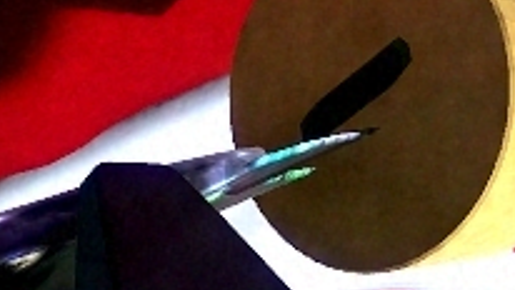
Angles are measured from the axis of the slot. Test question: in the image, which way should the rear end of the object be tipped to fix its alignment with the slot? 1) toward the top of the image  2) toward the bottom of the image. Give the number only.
1
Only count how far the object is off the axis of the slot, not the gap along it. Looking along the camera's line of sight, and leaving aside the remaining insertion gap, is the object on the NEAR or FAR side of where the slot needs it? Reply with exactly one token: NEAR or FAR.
NEAR
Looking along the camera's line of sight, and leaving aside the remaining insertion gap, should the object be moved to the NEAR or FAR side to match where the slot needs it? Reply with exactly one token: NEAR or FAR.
FAR
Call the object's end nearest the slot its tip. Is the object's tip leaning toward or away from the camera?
It's leaning away from the camera.
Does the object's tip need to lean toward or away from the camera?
It needs to lean toward the camera.
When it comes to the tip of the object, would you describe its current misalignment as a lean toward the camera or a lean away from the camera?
Away
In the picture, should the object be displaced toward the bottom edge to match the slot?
No
